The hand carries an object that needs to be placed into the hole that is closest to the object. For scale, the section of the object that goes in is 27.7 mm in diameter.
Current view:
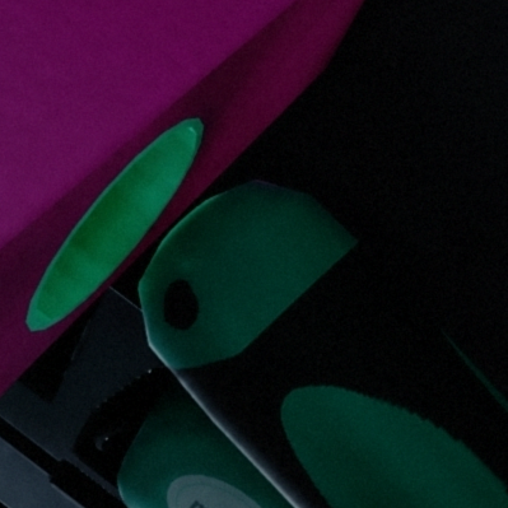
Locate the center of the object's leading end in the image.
(188, 223)

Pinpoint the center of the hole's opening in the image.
(121, 224)

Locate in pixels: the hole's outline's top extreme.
(195, 130)

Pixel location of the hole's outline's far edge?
(141, 236)

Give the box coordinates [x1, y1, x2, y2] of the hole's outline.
[35, 128, 196, 320]

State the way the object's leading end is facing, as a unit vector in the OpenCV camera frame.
[-0.69, -0.72, 0.06]

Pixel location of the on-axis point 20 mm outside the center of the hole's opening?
(252, 323)

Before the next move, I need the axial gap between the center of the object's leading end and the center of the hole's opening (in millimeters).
6.0

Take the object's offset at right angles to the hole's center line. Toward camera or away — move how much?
2.2 mm toward the camera.

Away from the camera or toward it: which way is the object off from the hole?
away

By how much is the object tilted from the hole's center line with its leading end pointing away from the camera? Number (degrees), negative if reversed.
1

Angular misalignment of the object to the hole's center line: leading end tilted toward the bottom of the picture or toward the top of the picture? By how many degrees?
10 degrees up

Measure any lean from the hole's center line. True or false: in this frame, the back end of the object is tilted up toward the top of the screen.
False
